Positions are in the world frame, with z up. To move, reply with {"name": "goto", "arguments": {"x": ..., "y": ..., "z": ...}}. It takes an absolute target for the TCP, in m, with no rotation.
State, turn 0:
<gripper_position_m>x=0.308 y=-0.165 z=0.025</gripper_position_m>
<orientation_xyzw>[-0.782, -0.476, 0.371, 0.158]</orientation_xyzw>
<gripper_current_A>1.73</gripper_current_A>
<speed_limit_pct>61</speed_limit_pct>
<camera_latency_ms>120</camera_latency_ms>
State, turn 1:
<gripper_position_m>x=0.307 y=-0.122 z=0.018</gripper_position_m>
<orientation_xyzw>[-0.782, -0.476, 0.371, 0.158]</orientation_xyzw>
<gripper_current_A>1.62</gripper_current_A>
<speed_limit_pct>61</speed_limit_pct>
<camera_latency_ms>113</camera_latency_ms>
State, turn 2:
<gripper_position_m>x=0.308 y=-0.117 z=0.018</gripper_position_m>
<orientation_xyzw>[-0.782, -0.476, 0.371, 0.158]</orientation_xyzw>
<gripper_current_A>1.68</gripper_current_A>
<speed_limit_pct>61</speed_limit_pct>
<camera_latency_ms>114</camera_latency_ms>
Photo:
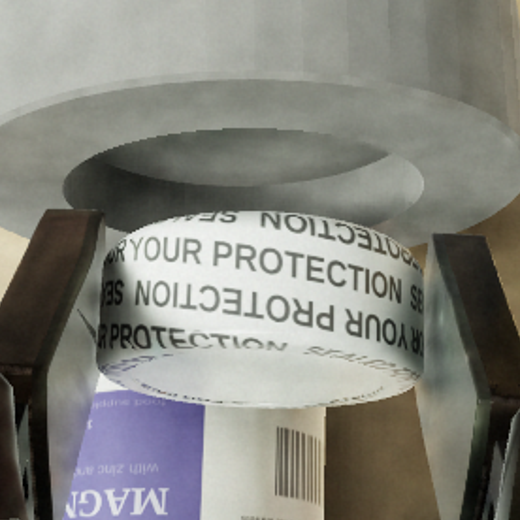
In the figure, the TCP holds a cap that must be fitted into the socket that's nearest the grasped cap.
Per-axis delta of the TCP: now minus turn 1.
x=0.001 y=0.005 z=0.000
